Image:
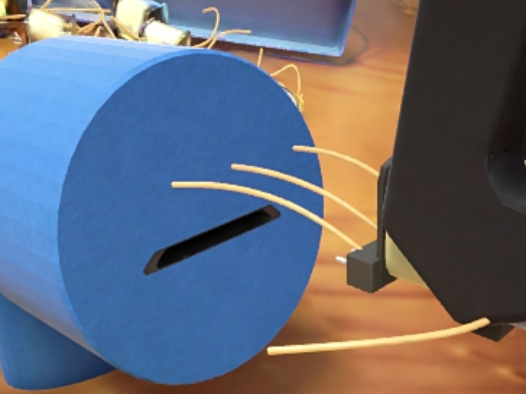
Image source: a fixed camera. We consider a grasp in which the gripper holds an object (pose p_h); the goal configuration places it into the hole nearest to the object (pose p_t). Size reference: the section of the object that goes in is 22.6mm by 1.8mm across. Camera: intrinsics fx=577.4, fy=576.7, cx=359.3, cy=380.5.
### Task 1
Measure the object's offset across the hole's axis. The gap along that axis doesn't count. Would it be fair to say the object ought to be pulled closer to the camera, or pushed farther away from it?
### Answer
pushed
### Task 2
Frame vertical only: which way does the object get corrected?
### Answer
Toward the bottom
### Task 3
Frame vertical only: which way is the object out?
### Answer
Toward the top
